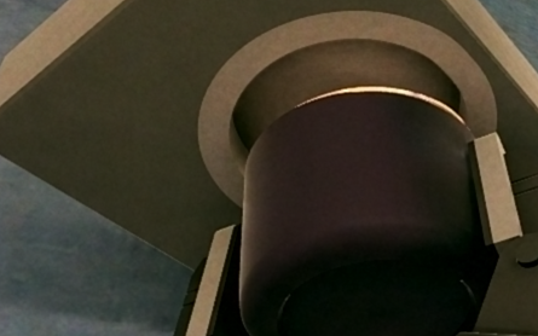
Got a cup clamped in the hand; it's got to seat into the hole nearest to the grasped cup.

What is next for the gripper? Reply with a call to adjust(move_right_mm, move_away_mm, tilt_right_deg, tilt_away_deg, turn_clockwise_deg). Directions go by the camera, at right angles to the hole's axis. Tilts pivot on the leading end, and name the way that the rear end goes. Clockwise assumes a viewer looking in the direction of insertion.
adjust(-2.8, -4.2, 2, -3, 0)

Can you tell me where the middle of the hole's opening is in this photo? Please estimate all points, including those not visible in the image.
(351, 137)

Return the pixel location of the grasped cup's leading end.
(366, 172)

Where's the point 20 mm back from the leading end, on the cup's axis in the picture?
(371, 235)

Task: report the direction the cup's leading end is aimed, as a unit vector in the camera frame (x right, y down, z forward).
[-0.10, -0.68, 0.73]

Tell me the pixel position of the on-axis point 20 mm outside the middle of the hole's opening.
(357, 193)

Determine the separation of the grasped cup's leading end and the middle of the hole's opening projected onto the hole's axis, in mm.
9

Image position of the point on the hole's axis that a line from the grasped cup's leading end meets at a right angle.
(353, 161)

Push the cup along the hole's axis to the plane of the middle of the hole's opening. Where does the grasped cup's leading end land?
(363, 148)
